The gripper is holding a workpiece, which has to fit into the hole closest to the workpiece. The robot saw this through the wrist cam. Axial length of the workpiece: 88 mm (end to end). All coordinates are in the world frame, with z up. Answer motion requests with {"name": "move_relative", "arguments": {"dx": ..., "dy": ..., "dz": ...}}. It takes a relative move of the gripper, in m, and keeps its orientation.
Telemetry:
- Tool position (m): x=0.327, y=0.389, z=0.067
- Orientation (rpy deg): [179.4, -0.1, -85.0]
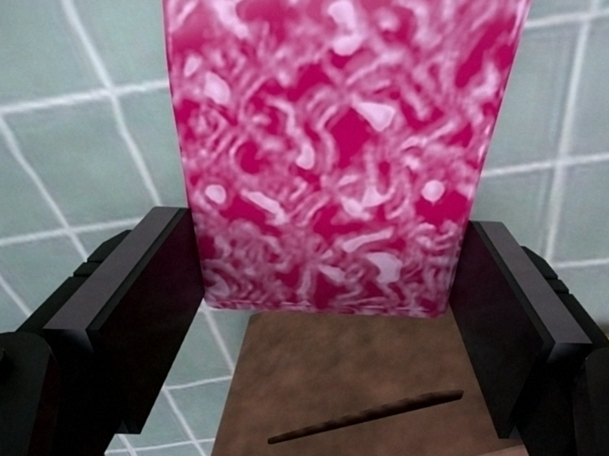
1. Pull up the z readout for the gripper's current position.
0.067
